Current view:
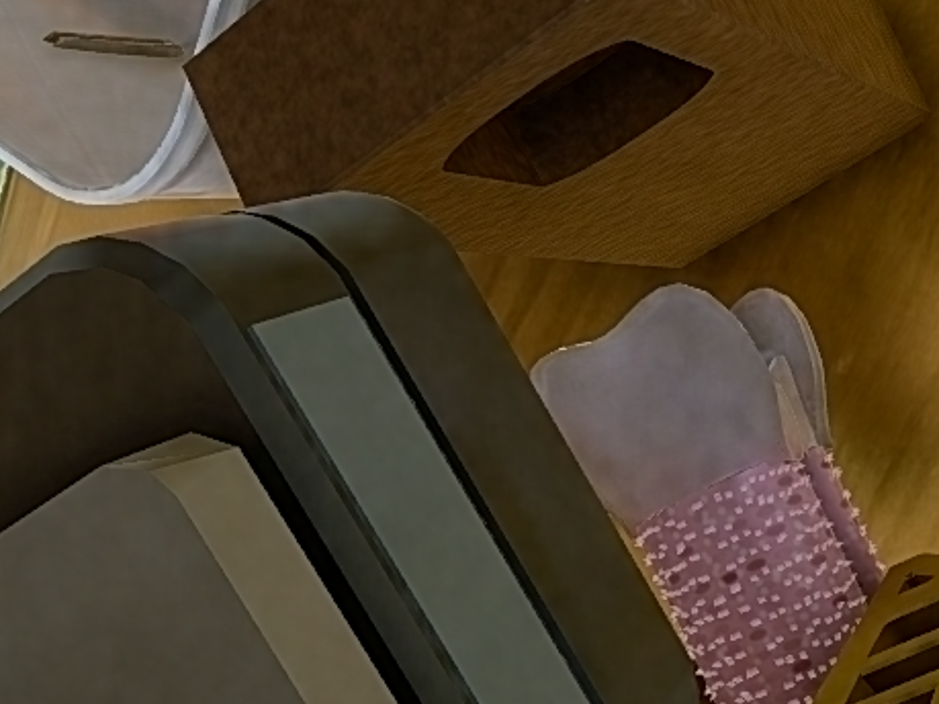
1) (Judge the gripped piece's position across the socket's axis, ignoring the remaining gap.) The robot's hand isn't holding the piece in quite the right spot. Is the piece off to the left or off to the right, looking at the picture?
It's off to the left.
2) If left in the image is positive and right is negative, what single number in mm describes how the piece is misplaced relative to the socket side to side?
+2 mm
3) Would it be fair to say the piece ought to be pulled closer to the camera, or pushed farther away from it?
pushed
